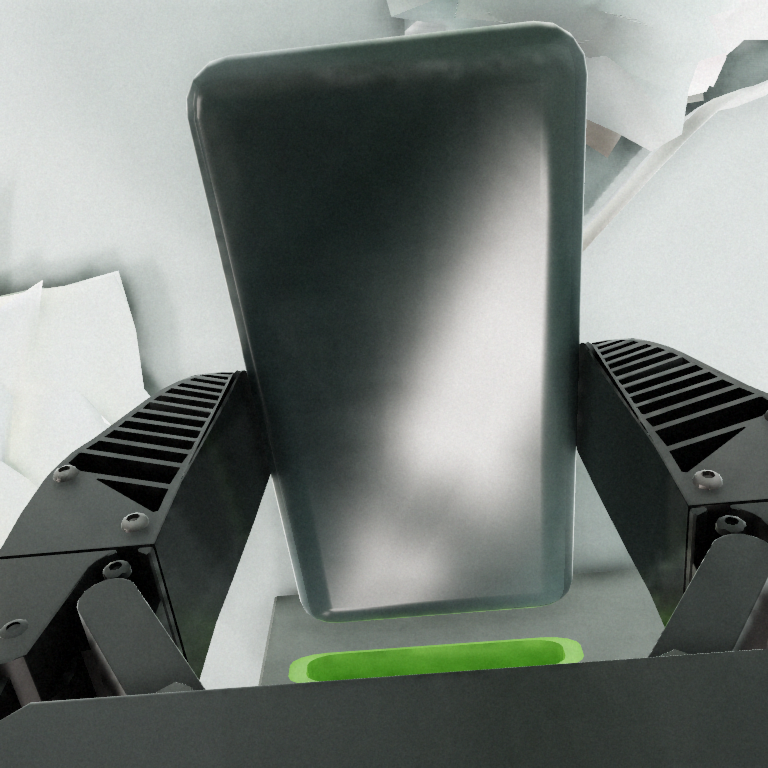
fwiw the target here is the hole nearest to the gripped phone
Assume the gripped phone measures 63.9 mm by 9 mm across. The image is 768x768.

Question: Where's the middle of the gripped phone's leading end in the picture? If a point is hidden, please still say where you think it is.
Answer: (437, 608)

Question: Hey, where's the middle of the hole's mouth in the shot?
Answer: (434, 660)

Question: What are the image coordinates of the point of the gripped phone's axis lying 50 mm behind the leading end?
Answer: (420, 445)

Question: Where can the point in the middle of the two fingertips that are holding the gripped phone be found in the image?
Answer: (415, 384)

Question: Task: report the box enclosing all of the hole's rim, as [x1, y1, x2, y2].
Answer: [306, 640, 562, 681]

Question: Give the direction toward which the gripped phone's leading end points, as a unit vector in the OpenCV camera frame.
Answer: [0.10, 0.82, 0.56]

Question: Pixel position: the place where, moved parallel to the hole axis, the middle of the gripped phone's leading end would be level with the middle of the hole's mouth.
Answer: (441, 667)

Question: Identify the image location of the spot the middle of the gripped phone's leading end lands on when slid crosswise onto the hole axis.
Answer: (430, 602)

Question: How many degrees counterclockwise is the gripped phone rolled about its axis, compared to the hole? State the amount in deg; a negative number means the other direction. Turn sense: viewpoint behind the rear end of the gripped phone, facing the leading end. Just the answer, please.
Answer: -1

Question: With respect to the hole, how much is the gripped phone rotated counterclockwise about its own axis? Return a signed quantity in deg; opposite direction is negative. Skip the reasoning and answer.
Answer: -1

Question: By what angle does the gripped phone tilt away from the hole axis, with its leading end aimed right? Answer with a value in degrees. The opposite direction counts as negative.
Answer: 1

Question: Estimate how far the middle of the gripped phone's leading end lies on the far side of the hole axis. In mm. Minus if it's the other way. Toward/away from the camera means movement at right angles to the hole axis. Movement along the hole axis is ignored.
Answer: -2.5

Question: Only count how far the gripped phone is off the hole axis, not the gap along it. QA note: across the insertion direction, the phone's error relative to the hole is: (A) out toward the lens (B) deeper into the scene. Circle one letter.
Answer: A

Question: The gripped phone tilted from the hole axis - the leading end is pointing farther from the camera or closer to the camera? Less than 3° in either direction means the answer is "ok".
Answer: farther

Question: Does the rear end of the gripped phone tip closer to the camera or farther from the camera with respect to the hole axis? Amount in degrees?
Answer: closer, 11°
